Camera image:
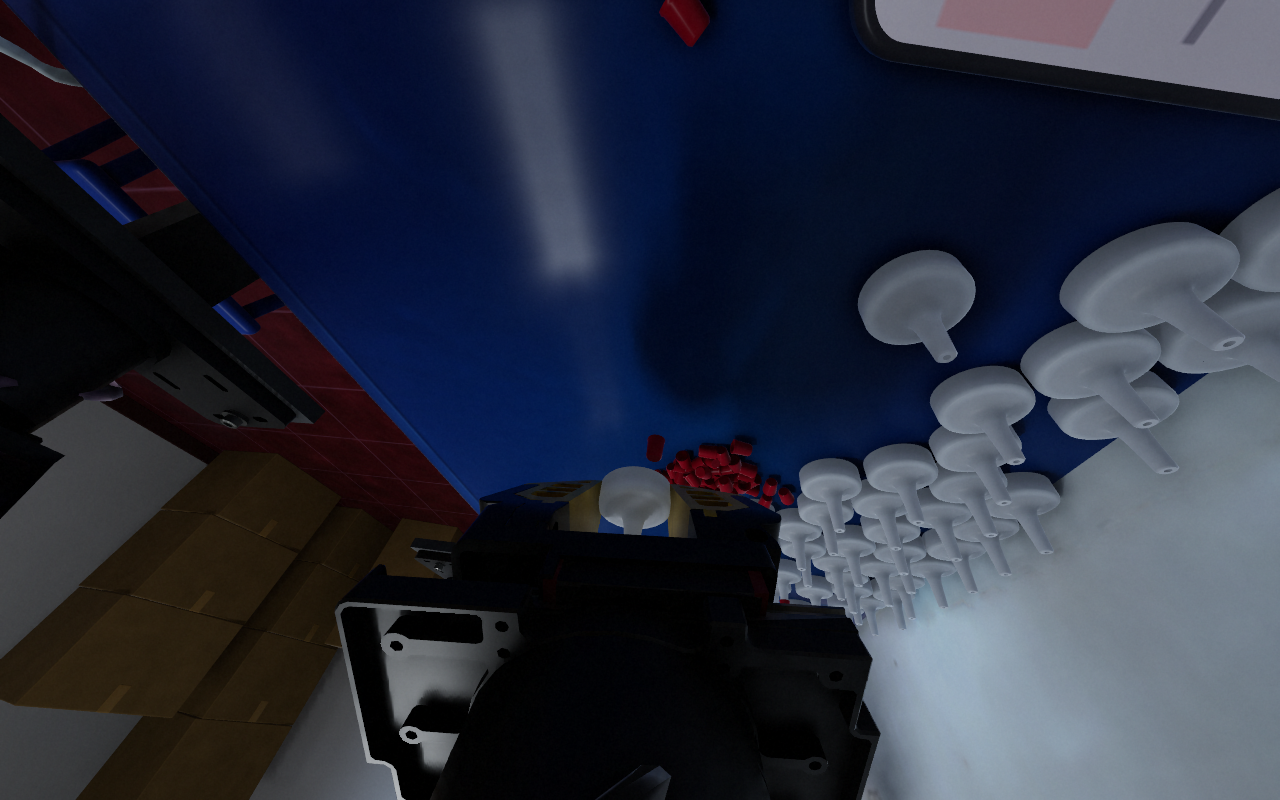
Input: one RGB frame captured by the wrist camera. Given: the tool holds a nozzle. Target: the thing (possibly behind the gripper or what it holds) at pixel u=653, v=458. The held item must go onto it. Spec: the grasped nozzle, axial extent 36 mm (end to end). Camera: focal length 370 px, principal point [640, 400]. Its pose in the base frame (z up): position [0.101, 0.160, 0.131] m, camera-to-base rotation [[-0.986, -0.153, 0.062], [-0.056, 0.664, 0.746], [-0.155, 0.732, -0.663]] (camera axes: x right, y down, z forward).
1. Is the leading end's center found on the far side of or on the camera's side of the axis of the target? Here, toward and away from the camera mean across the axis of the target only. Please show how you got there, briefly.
Leading end at [636, 489], target at [653, 458]
Gap along the axis ≈ 11.5 mm
Pushed straight on, it lands at [640, 467]
Its miss has a component of 11.1 px away from the camera
Scale that way ≈ 1.16 px/mm
Offset = 11.1 / 1.16 = 9.6 mm
Answer: Far side
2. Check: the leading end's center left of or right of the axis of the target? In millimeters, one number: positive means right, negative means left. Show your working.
Leading end at [636, 489], target at [653, 458]
Gap along the axis ≈ 11.5 mm
Pushed straight on, it lands at [640, 467]
Its miss has a component of 11.8 px left
Scale that way ≈ 2.16 px/mm
Offset = 11.8 / 2.16 = 5.5 mm
Answer: -5.5
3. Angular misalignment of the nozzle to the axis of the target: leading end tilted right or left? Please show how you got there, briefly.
Leading end at [636, 489]
20 mm back along its center line: [632, 529]
If it were straight, that would be at [628, 531]
The difference has a component of 4.1 px right
At about 2.41 px/mm, that's 4.1 / 2.41 = 1.7 mm
Its rear end leans asin(1.7 / 20) = 5° that way, so its leading end points left
Answer: Left
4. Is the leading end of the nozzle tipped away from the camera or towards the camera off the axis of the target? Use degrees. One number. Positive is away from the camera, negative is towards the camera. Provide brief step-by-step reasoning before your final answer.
If it were straight, the nozzle would be seen about 62° from end-on
It's seen about 54° from end-on
Its rear end leans 62 - 54 = 8° towards the camera, so its leading end points away from the camera
Answer: 8
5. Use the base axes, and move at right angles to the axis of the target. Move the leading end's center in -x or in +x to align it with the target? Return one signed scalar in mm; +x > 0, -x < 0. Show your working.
Move right ≈ 5.5 mm, along [-1.00, 0.02, 0.00]
Move away from the camera ≈ -9.6 mm, along [0.02, 1.00, 0.00]
x: 5.5 × -1.0 + -9.6 × 0.02 = -5.7 mm
Answer: -5.7
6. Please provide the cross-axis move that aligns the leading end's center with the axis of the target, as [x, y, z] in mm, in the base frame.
[-5.7, -9.4, 0.0]
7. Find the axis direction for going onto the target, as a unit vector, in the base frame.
[0.00, 0.00, -1.00]
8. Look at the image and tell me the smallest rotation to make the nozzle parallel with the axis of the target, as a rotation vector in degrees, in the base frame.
[-8, 5, 0]
